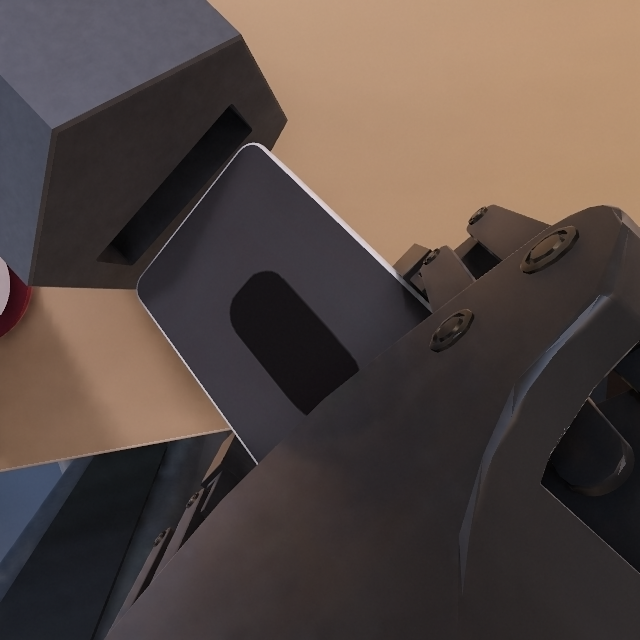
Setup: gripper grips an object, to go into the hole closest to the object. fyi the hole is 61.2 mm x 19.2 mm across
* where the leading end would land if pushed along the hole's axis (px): (176, 194)
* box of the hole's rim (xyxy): [94, 102, 253, 265]
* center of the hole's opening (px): (176, 193)
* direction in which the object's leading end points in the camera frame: [-0.63, -0.70, 0.33]
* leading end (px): (205, 223)
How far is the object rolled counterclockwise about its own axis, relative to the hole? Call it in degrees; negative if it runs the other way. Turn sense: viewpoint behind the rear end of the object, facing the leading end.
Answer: 5
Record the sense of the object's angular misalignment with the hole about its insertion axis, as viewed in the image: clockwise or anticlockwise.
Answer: anticlockwise
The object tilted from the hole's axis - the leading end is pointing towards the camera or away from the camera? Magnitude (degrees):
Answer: away, 15°
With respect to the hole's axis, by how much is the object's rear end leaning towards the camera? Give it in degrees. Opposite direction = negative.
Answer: 15
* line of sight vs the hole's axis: 62°
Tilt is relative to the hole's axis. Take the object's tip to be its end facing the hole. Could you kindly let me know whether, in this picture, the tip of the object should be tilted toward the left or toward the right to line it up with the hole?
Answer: The tip should be tilted toward the left.
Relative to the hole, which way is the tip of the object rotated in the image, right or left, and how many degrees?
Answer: Right, 3 degrees
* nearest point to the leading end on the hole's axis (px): (205, 222)
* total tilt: 16°
